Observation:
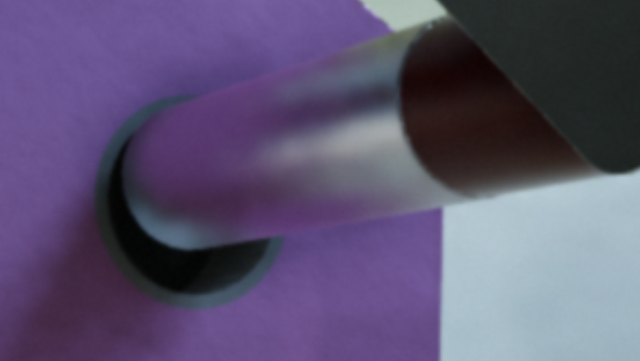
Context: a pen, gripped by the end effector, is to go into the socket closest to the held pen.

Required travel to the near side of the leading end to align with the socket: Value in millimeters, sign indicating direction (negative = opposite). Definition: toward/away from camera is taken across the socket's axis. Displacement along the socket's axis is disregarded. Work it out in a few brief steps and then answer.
Leading end at (185, 177), socket at (194, 201)
Gap along the axis ≈ 0.2 mm
Pushed straight in, it lands at (184, 178)
Its miss has a component of 3.8 px to the near side
Scale that way ≈ 11.24 px/mm
Offset = 3.8 / 11.24 = 0.3 mm
Answer: -0.3
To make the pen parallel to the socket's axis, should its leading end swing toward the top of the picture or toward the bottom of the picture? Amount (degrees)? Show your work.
Leading end at (185, 177)
30 mm back along its center line: (380, 128)
If it were straight, that would be at (381, 120)
The difference has a component of 8.1 px toward the bottom of the picture
At about 15.11 px/mm, that's 8.1 / 15.11 = 0.5 mm
Its tail end leans asin(0.5 / 30) = 1° that way, so its leading end points toward the top of the picture
Answer: 1° down
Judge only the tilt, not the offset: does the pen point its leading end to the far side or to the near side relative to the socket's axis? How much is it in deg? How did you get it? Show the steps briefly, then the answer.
If it were straight, the pen would be seen about 27° from end-on
It's seen about 26° from end-on
Its tail end leans 27 - 26 = 1° to the near side, so its leading end points to the far side
Answer: 1° to the far side
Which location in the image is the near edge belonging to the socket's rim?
(111, 224)
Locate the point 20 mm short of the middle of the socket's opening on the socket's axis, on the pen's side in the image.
(317, 168)
